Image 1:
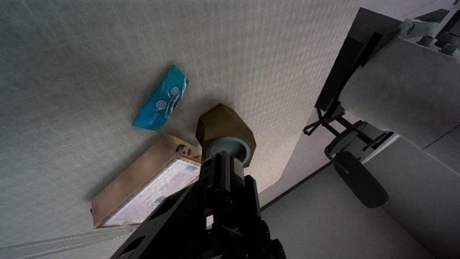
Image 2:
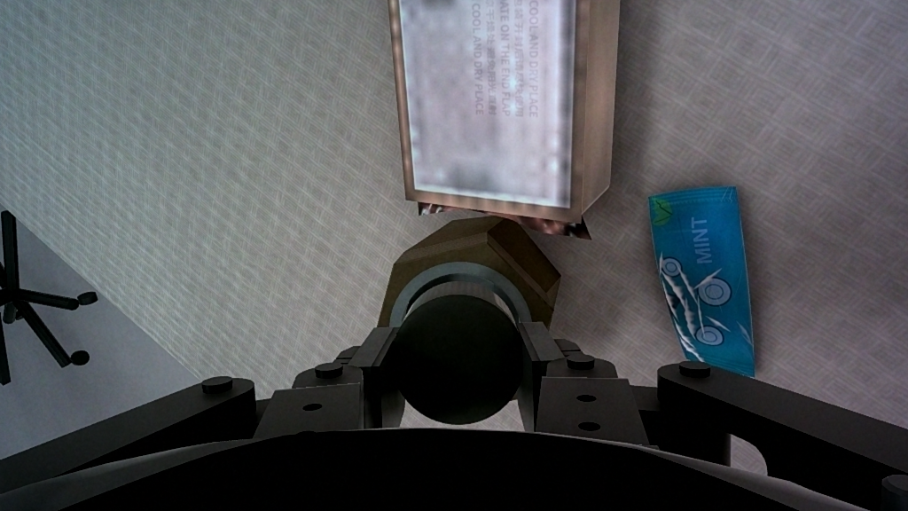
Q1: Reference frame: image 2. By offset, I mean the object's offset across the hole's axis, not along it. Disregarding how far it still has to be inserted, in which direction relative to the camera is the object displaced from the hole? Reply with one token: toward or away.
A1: toward

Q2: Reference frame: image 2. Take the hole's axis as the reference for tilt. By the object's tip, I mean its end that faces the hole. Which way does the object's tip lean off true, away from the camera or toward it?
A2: Away

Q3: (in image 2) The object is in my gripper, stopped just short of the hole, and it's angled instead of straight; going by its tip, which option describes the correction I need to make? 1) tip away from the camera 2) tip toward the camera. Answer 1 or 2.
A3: 2
